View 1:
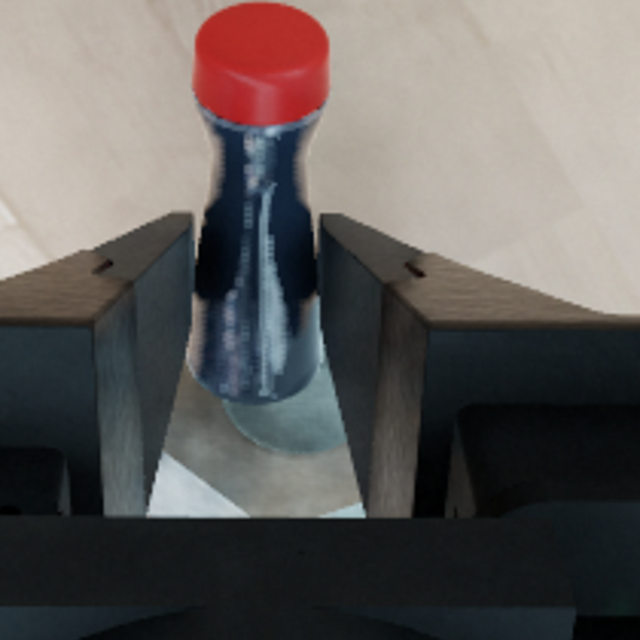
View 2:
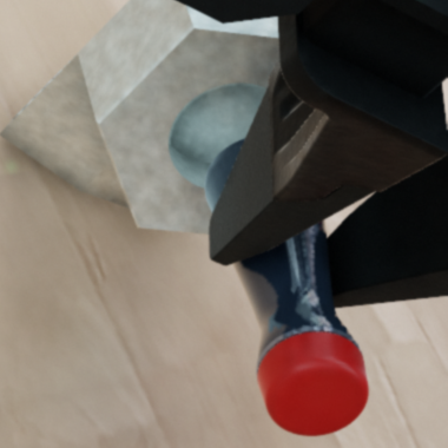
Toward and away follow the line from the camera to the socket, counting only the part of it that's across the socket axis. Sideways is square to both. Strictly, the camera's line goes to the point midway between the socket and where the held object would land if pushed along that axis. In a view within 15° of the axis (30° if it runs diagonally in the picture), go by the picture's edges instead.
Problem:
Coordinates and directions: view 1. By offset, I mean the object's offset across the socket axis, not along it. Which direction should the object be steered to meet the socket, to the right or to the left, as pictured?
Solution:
It should be steered to the right.
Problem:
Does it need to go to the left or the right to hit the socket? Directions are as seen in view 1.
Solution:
right
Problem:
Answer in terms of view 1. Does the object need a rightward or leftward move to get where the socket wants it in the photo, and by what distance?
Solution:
Rightward, 7 mm
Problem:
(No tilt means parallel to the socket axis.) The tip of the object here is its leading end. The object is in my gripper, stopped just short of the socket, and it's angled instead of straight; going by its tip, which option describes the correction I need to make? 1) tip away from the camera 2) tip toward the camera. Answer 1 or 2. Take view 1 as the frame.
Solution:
1
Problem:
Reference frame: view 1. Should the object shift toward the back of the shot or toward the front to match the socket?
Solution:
Toward the front
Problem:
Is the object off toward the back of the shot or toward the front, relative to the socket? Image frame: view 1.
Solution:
Toward the back
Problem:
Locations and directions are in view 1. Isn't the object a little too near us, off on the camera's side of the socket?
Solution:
No
